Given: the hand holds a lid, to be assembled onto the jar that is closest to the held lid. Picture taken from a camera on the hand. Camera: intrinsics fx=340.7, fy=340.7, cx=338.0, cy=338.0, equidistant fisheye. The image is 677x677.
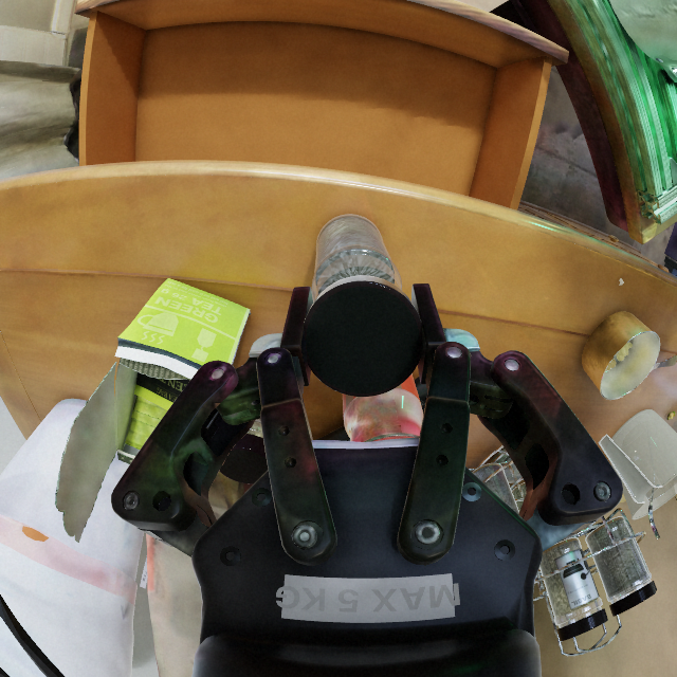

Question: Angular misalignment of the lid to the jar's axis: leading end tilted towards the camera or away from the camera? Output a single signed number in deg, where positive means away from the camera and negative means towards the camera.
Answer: 16

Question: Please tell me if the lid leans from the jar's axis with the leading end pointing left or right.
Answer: right

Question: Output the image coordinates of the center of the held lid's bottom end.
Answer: x=362, y=331

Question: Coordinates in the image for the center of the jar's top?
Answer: x=357, y=293

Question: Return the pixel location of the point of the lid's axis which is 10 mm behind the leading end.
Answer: x=362, y=340

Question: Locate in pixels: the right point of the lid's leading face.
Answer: x=419, y=323

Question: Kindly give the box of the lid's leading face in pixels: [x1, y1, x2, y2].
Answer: [306, 275, 419, 383]

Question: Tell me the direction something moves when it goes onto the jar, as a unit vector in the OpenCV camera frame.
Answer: [-0.03, -0.56, 0.83]

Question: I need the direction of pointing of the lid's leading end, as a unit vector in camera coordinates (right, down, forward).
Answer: [0.07, -0.33, 0.94]

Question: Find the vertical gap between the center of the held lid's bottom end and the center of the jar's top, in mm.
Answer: 33.9

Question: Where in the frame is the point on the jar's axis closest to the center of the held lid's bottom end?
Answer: x=364, y=331

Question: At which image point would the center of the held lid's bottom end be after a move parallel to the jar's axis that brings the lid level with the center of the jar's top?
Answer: x=356, y=293

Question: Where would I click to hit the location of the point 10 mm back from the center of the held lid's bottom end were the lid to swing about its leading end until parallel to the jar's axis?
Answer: x=365, y=346
